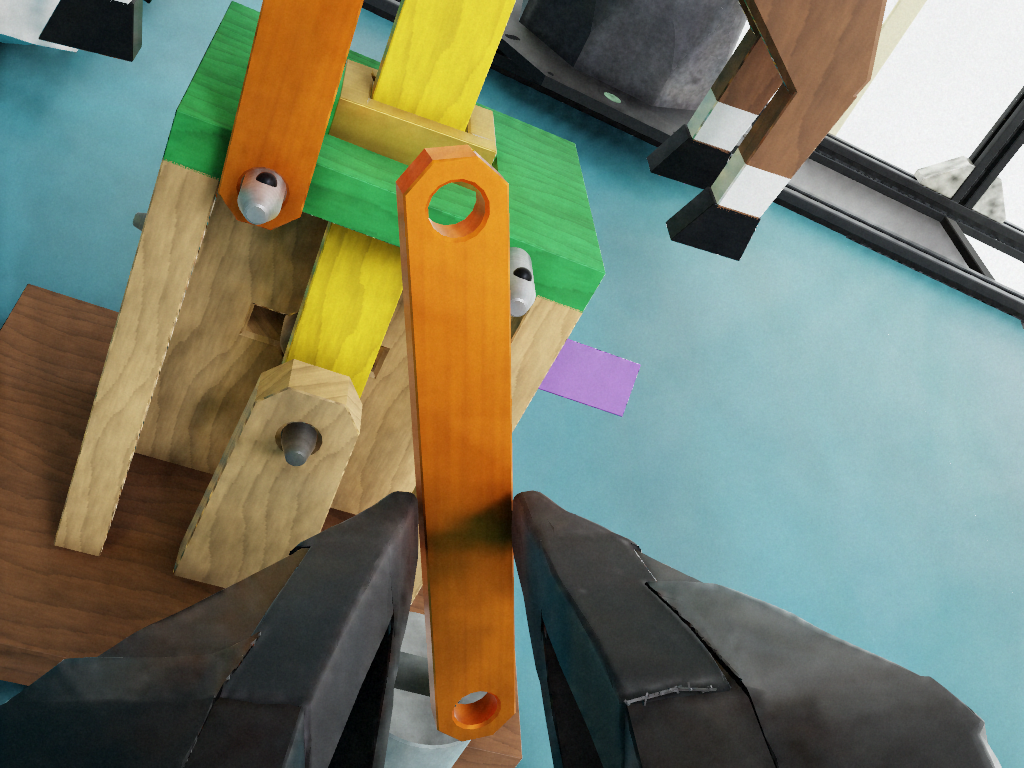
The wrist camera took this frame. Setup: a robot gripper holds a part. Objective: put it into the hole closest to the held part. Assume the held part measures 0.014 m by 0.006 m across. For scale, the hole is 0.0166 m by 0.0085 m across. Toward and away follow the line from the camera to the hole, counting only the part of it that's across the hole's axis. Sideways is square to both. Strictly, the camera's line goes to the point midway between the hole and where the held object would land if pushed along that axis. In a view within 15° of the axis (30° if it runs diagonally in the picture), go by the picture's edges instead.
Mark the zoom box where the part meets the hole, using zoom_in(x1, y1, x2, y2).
zoom_in(270, 358, 680, 768)
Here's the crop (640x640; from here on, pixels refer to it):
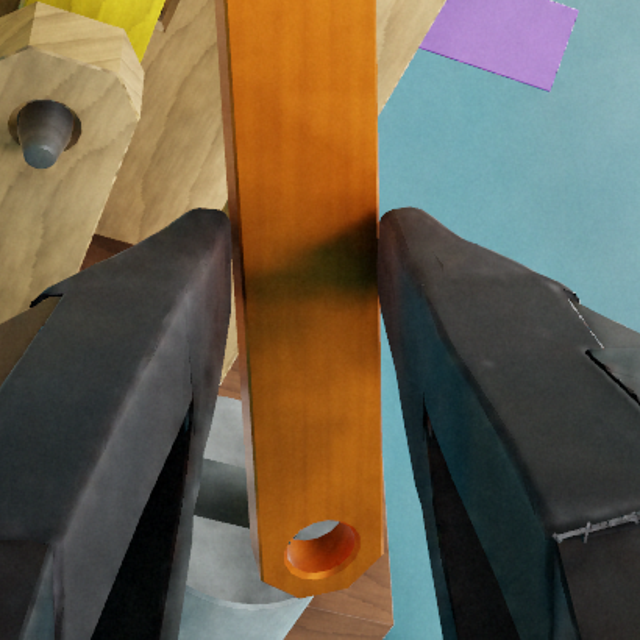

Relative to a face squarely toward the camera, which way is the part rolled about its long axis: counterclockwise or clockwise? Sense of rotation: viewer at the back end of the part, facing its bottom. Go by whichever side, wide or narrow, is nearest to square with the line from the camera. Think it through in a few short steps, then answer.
Across its bottom, its midline runs from (280, 583) to (355, 567)
Square to the camera, that would run from (279, 577) to (356, 573)
So it's rolled about 12° counterclockwise
=> Counterclockwise

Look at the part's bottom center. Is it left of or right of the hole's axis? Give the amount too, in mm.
13.6 mm right

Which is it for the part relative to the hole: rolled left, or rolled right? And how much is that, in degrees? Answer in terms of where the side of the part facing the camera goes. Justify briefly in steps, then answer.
Across its bottom, its midline runs from (280, 583) to (355, 567)
Matched to the hole, that would run from (279, 578) to (356, 573)
So it's rolled about 11° right
=> 11 deg right

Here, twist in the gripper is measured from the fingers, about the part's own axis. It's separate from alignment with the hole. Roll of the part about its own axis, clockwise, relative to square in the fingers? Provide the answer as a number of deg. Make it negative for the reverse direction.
-14

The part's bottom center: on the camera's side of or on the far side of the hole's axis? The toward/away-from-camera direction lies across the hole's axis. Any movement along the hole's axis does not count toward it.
Camera's side

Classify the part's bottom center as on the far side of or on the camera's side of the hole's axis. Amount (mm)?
5.6 mm to the camera's side

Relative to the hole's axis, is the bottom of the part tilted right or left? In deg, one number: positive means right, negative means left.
26

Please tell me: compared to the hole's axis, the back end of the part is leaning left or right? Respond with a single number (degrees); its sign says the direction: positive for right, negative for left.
-26

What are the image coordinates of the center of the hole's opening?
(231, 494)

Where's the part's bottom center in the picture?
(318, 575)

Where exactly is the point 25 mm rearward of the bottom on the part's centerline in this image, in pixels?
(311, 407)

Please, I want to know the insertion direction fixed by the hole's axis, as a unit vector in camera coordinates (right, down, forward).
[-0.42, 0.74, 0.53]

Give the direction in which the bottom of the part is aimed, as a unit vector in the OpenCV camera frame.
[0.01, 0.87, 0.49]

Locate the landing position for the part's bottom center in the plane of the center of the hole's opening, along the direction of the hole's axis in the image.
(305, 593)

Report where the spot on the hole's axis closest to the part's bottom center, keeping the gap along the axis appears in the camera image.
(242, 475)
